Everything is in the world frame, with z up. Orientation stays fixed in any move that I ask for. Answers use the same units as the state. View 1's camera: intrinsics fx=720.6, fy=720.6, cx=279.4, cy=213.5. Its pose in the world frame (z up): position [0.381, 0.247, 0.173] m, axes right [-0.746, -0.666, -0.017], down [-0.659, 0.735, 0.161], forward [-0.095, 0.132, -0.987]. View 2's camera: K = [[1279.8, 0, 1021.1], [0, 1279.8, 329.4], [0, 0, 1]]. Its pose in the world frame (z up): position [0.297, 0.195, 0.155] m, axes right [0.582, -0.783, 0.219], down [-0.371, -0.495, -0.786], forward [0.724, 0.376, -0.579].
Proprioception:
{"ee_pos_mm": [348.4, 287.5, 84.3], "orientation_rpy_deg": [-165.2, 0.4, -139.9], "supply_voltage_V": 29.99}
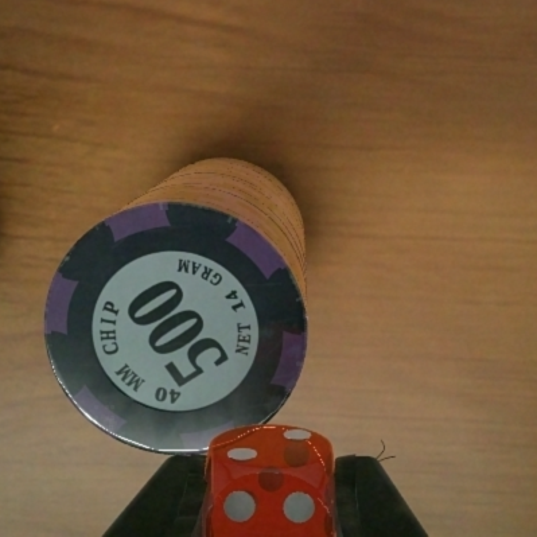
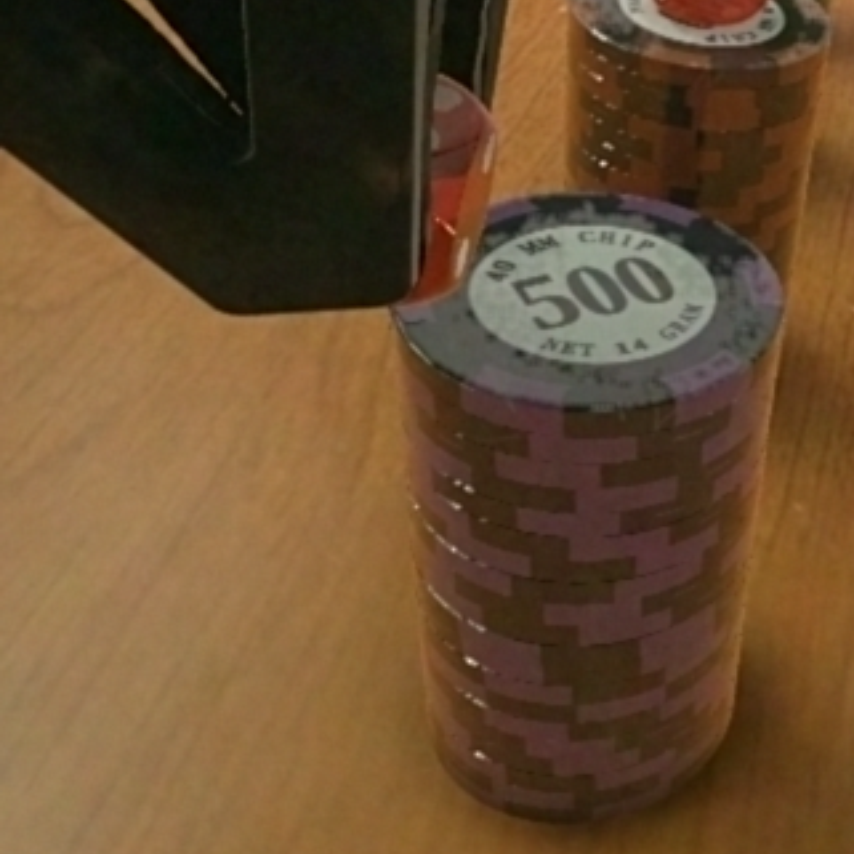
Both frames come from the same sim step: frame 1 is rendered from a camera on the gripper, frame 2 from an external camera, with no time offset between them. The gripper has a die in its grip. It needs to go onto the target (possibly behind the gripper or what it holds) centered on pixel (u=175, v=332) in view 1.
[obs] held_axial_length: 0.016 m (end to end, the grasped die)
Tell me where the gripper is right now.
[348.4, 287.5, 84.3]
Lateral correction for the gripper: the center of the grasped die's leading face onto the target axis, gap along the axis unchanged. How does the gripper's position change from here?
[22.3, -2.8, 0.0]
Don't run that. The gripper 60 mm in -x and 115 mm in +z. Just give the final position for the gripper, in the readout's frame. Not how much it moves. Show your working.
Now at [348.4, 287.5, 84.3]
Move by [-60.0, 0.0, 115.0]
x: 348.4 - 60.0 = 288.4
y: 287.5 + 0.0 = 287.5
z: 84.3 + 115.0 = 199.3
Answer: [288.4, 287.5, 199.3]
